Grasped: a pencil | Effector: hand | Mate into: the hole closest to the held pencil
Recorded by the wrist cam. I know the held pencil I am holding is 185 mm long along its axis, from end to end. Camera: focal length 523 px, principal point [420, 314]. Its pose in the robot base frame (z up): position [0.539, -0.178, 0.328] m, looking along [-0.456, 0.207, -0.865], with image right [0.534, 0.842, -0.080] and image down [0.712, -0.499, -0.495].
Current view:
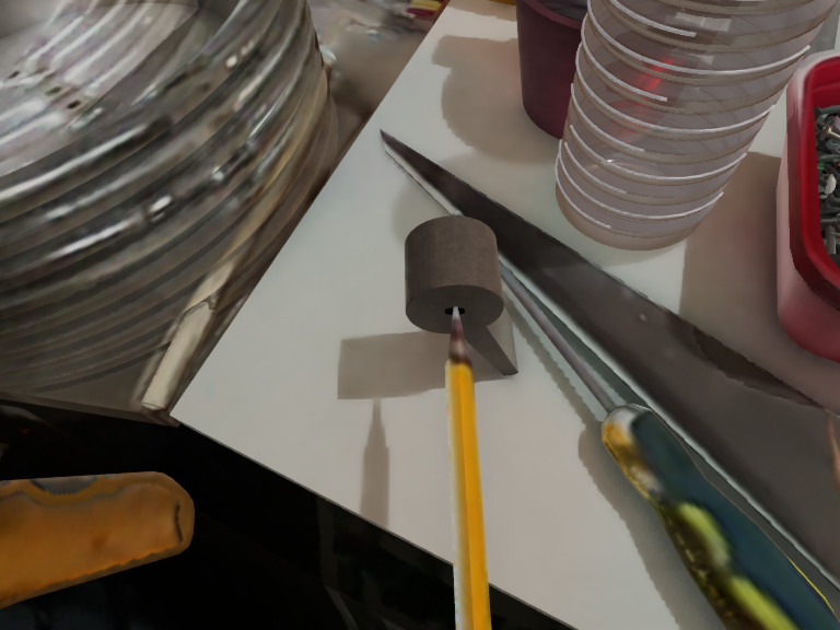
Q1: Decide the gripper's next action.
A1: Move the pencil 6.0 mm away from the viewer. Then slide it straight in.
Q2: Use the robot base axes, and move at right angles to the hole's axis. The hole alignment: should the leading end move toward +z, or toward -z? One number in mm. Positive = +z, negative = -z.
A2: -6.0
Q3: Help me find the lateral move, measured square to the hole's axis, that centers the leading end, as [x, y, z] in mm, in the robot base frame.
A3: [-0.1, -0.2, -6.0]
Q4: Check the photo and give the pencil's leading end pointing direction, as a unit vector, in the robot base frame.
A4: [-0.85, 0.52, 0.00]
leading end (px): [455, 307]
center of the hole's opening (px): [454, 311]
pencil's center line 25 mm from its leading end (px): [458, 366]
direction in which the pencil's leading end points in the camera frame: [-0.02, -0.87, 0.50]
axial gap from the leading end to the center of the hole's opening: 1.8 mm
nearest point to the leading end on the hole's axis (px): [455, 315]
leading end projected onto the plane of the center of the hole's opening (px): [455, 303]
